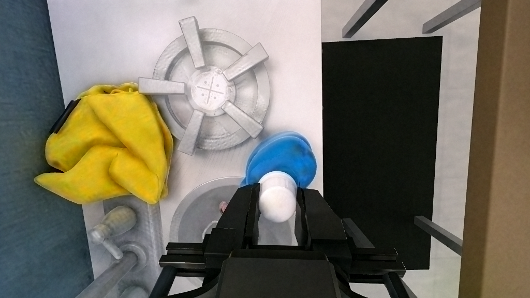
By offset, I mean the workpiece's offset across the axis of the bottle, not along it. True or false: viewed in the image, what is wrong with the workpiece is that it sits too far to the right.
False
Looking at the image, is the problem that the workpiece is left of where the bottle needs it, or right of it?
It's left of it.
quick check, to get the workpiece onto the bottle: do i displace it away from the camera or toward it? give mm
toward the camera, 4 mm
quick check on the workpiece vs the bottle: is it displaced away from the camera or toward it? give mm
away from the camera, 4 mm
